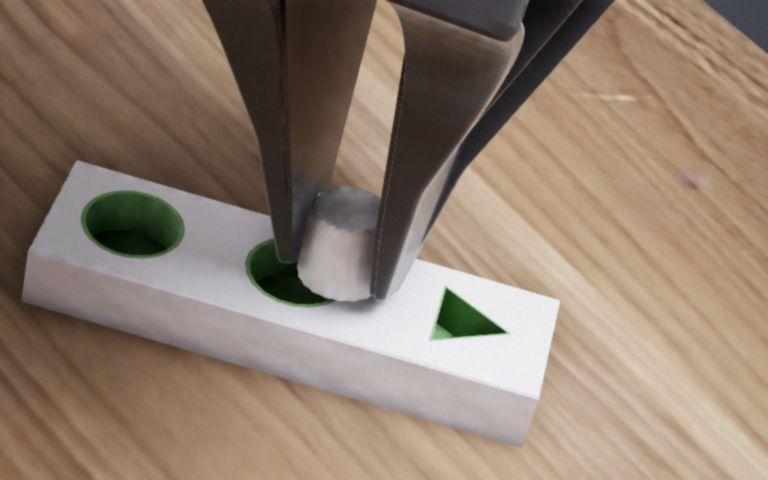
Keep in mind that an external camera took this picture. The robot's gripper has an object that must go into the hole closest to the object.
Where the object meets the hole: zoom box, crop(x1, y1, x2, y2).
crop(220, 120, 520, 420)
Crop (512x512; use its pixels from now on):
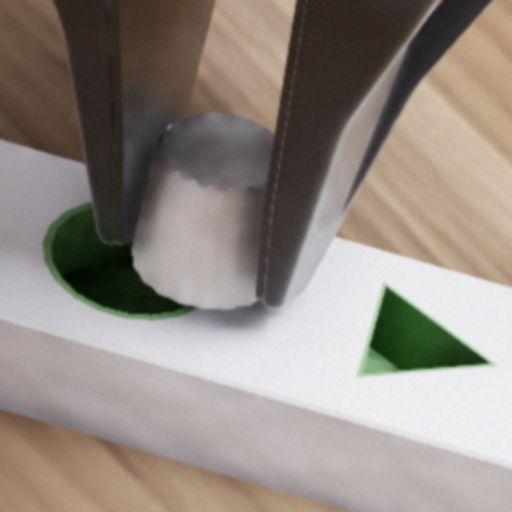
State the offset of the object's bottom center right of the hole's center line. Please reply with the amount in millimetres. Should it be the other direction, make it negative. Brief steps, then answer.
Bottom at (207, 261), hole at (131, 259)
Gap along the axis ≈ 1.9 mm
Pushed straight in, it lands at (204, 273)
Its miss has a component of 74.3 px right
Scale that way ≈ 8.68 px/mm
Offset = 74.3 / 8.68 = 8.6 mm
Final answer: 8.6
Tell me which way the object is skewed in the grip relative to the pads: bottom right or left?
right
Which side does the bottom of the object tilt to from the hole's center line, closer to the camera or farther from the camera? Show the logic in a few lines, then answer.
Bottom at (207, 261)
10 mm back along its center line: (217, 192)
If it were straight, that would be at (224, 195)
The difference has a component of 2.0 px farther from the camera
At about 5.54 px/mm, that's 2.0 / 5.54 = 0.4 mm
Its upper end leans asin(0.4 / 10) = 2° that way, so its bottom points closer to the camera
Final answer: closer
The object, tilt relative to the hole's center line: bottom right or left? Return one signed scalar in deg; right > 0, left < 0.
5
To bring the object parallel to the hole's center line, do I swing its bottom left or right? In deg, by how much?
5 degrees left
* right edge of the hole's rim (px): (211, 278)
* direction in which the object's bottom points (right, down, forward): [-0.13, 0.79, 0.60]
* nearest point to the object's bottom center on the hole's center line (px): (134, 246)
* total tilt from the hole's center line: 5 degrees
